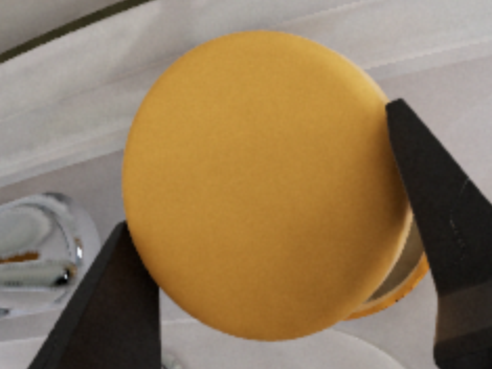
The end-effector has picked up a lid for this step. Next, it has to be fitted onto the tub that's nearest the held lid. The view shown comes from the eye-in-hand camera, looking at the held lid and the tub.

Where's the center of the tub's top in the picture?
[328, 211]

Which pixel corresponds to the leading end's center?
[266, 185]

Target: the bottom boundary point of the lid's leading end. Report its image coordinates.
[269, 328]

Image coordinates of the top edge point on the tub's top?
[328, 97]

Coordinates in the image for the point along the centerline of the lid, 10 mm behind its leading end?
[249, 189]

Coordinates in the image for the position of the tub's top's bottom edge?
[325, 322]

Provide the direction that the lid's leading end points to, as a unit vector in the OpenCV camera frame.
[0.46, -0.14, 0.88]

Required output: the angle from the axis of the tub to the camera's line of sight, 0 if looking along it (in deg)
10

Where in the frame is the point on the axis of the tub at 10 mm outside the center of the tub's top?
[322, 213]

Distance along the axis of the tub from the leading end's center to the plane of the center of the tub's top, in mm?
Can't tell exactly from nearly end-on: roughly 28 to 46 mm. A look from the side would settle it.

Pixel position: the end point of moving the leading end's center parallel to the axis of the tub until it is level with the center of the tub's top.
[295, 183]

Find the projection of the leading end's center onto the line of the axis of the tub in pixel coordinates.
[306, 218]

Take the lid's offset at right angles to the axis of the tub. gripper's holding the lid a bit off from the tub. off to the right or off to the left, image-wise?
to the left

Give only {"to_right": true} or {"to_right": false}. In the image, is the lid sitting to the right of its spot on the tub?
{"to_right": false}

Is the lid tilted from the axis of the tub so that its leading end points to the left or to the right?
right

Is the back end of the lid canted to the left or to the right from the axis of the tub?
left

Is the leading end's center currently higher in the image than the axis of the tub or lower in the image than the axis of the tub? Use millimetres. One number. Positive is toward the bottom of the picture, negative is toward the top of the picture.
-7.9

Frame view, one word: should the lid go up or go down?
down

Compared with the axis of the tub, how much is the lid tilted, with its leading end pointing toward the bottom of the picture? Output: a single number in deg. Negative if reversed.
-4
